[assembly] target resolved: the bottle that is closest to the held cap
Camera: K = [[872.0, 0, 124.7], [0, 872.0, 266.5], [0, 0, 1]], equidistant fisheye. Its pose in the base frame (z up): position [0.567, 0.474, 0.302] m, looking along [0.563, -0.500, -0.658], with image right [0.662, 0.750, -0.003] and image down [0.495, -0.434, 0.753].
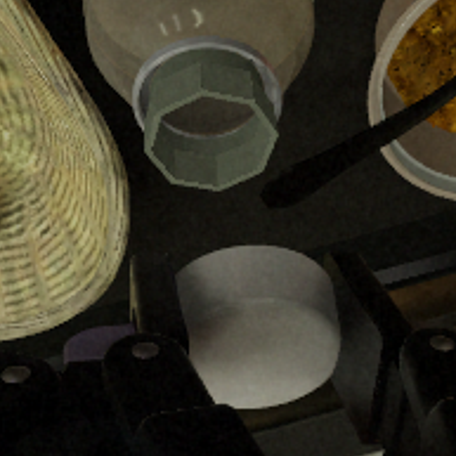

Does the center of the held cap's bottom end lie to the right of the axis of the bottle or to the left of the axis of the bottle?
right

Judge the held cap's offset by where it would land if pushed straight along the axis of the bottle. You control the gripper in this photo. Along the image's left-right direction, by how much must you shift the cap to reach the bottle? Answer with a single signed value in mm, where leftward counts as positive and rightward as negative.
+3.8 mm

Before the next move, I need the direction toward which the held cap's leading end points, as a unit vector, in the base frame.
[0.03, 0.00, -1.00]

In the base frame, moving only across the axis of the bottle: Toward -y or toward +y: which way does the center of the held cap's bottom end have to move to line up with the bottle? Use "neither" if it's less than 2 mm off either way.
+y

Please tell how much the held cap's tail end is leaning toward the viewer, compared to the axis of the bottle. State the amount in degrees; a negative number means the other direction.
1.2

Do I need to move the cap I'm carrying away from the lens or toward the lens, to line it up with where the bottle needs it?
I need to move it toward the lens.

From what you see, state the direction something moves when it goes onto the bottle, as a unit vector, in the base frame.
[0.00, 0.00, -1.00]

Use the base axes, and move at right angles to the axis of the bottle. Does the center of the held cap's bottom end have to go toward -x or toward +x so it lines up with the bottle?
-x

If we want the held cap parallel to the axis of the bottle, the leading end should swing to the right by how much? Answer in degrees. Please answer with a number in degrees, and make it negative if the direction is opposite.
-0.8

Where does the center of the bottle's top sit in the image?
[211, 143]

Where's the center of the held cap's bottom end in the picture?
[248, 304]

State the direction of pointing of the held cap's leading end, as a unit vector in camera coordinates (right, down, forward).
[0.02, -0.74, 0.67]

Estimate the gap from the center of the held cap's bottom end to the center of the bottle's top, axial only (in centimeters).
3.50

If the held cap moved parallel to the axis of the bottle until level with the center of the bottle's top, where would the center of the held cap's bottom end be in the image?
[233, 180]

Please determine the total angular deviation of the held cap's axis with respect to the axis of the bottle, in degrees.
1.5
